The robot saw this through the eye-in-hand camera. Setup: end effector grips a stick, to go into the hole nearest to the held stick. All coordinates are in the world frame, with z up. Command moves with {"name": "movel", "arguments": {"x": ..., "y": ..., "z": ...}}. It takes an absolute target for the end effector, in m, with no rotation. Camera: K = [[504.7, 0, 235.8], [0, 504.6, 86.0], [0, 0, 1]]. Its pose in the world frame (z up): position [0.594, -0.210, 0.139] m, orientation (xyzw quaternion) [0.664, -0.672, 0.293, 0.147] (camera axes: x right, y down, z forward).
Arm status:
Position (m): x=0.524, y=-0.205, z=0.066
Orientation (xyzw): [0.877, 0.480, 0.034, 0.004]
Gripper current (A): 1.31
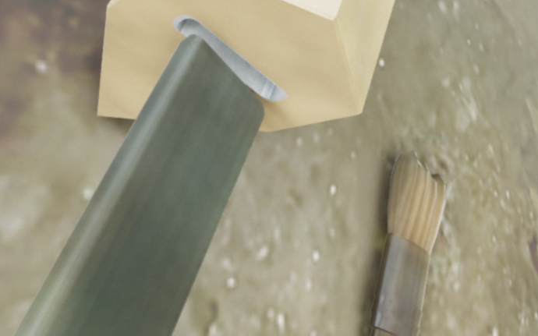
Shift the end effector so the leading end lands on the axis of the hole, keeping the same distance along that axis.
{"name": "movel", "arguments": {"x": 0.524, "y": -0.205, "z": 0.066}}

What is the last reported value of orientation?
[0.877, 0.480, 0.034, 0.004]
